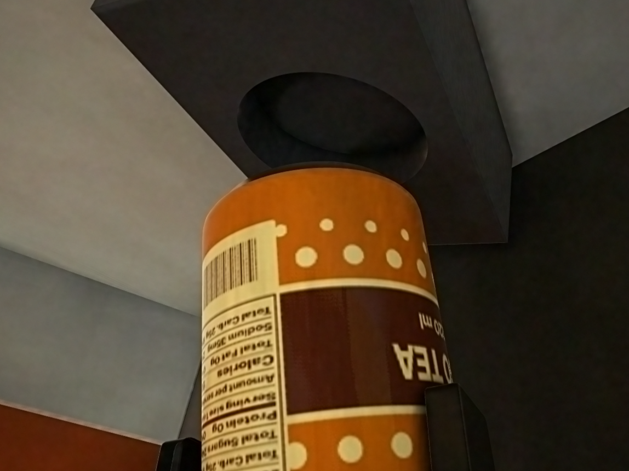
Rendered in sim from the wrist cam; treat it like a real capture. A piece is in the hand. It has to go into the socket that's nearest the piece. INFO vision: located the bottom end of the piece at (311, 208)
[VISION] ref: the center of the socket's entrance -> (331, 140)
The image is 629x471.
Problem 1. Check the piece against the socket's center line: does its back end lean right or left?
right
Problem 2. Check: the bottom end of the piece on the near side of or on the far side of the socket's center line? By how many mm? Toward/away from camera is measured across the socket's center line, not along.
7.7 mm to the near side
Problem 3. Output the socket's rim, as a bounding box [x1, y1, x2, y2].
[237, 72, 427, 192]
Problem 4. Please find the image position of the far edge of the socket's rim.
(319, 188)
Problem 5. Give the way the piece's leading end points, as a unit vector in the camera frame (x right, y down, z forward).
[-0.11, -0.88, 0.46]
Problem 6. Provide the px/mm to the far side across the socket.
1.9
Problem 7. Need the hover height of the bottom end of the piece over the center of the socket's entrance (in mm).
29.0
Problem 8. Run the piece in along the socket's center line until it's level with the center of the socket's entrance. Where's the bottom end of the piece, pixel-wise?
(331, 125)
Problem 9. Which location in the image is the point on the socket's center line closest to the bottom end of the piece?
(311, 222)
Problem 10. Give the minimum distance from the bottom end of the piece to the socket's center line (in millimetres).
7.8
